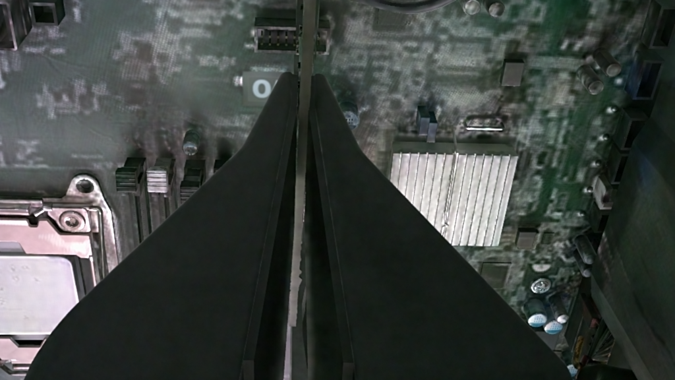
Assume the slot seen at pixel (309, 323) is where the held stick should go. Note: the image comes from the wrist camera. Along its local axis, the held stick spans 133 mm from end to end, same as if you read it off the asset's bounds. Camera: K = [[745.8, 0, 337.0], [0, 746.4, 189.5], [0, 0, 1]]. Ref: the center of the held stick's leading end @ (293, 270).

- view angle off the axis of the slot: 46.3°
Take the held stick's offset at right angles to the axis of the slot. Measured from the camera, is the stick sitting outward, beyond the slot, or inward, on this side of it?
Outward
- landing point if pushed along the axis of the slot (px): (291, 318)
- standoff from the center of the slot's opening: 0.0161 m
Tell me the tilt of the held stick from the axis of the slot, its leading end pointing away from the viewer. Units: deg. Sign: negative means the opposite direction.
19.2
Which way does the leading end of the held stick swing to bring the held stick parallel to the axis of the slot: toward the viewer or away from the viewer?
toward
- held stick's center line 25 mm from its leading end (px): (295, 213)
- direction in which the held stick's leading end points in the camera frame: [-0.07, 0.60, 0.79]
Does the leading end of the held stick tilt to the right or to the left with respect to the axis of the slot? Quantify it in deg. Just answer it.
0.8° left
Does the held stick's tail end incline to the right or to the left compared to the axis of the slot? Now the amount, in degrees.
0.8° right
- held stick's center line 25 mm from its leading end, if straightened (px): (296, 188)
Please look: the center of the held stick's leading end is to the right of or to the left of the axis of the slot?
left
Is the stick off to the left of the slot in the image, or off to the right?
It's off to the left.
